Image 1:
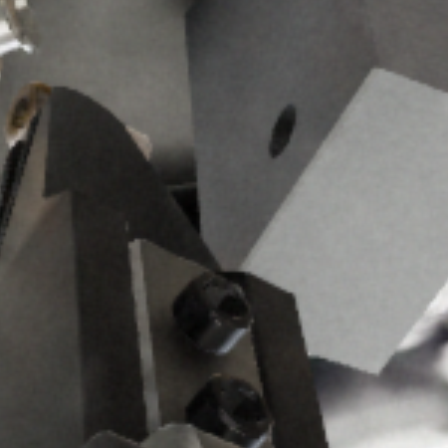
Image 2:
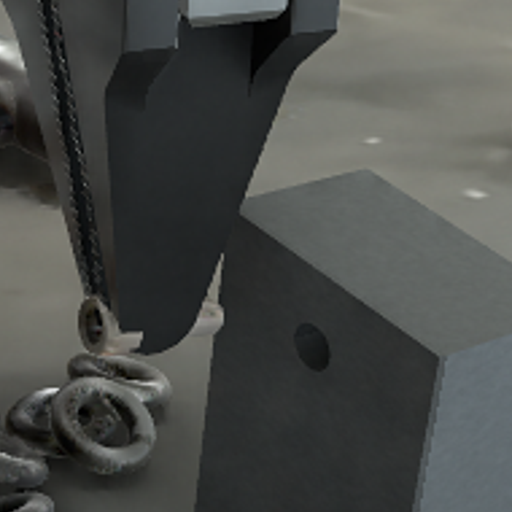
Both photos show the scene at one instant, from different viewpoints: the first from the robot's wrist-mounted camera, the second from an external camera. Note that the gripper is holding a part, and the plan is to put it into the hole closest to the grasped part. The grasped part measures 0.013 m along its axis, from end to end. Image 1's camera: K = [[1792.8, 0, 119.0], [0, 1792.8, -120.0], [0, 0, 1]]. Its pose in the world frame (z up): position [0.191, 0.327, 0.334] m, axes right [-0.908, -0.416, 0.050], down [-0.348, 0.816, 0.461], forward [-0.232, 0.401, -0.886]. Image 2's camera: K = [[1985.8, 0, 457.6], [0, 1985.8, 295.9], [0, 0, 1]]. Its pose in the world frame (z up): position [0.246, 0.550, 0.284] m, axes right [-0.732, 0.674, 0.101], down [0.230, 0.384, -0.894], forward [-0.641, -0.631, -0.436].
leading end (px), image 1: (143, 156)
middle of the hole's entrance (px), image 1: (282, 130)
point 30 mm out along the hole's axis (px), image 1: (5, 31)
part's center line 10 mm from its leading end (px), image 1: (52, 124)
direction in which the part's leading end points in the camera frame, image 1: [0.84, 0.36, 0.40]
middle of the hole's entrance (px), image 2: (312, 347)
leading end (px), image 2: (216, 315)
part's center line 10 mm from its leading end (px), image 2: (125, 322)
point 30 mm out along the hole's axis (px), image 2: (64, 425)
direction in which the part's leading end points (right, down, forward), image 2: [0.77, -0.05, 0.63]
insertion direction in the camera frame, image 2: [0.73, -0.23, 0.64]
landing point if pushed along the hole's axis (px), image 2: (334, 281)
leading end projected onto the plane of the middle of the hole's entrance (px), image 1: (282, 204)

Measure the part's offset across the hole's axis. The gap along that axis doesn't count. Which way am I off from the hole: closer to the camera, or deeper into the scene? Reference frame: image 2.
Closer to the camera.

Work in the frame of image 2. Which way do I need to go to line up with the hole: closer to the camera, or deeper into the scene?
Deeper into the scene.

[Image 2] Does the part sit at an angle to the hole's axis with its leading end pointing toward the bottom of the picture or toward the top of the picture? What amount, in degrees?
down, 10°

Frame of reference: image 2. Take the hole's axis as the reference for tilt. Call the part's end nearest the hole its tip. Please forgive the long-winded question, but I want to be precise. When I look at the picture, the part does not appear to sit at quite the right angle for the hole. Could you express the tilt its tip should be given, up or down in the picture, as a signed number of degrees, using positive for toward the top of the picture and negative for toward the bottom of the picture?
+10°
